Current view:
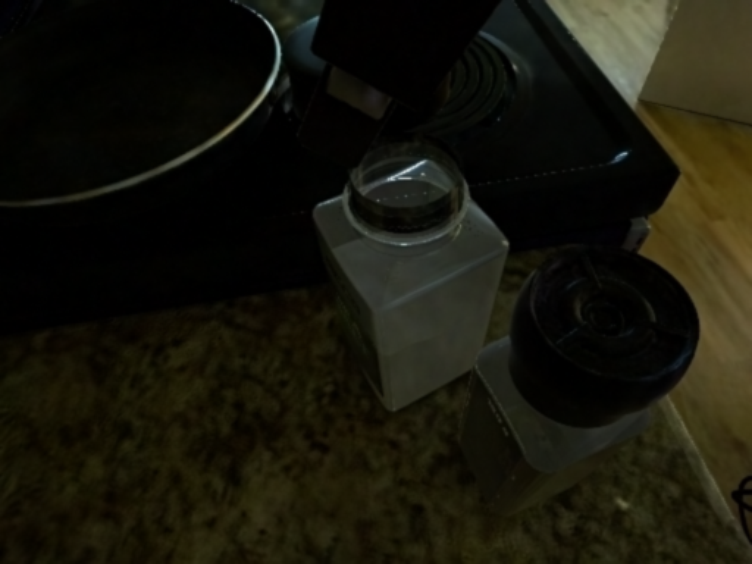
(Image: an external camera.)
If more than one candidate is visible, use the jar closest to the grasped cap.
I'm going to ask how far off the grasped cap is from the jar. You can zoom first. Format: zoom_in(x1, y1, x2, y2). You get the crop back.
zoom_in(210, 0, 540, 330)
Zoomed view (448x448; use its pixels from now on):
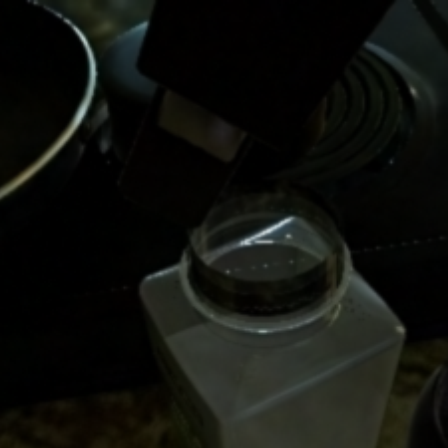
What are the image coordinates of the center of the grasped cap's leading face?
(217, 128)
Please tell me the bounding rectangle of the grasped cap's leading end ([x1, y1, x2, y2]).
[113, 77, 324, 189]
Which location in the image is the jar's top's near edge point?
(268, 285)
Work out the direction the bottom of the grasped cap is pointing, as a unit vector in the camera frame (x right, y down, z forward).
[0.09, 0.63, 0.77]
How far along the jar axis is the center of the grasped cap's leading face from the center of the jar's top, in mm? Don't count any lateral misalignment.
35.5 mm
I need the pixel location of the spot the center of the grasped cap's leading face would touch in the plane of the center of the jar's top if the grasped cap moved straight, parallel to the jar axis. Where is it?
(227, 233)
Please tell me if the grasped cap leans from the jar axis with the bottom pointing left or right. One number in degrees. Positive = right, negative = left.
0.9
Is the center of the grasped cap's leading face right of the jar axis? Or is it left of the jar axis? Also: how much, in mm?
11.3 mm left
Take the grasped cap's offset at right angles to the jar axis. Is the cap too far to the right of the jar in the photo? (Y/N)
N
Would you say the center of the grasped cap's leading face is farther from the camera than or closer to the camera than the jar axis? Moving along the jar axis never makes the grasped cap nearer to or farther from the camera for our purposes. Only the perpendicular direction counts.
Closer
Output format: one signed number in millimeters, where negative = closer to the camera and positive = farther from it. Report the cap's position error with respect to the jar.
-1.8
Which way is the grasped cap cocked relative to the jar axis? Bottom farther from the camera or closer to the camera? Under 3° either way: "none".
Closer
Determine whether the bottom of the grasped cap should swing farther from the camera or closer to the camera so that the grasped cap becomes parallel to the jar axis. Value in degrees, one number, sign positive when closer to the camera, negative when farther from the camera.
-4.2
